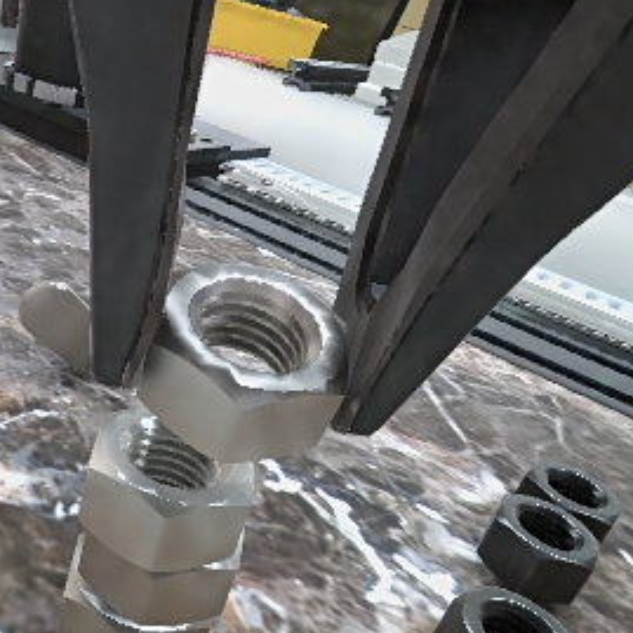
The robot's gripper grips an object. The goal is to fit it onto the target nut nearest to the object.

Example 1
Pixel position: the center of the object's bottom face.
x=229, y=390
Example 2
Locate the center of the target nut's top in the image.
x=176, y=450
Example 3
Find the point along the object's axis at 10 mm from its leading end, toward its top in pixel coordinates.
x=251, y=336
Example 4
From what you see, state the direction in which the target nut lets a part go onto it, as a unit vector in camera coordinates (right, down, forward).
[-0.22, 0.86, 0.47]
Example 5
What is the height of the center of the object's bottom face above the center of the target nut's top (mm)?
14 mm
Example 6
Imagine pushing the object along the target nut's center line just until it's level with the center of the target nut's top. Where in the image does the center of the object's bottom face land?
x=203, y=474
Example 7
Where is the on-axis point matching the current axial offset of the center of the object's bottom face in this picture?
x=200, y=368
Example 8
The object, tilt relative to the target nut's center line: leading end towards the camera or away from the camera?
Away
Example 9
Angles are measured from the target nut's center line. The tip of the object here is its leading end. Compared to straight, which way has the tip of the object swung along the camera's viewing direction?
Away from the camera
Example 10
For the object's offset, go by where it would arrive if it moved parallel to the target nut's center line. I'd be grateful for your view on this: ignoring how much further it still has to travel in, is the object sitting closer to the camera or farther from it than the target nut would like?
closer
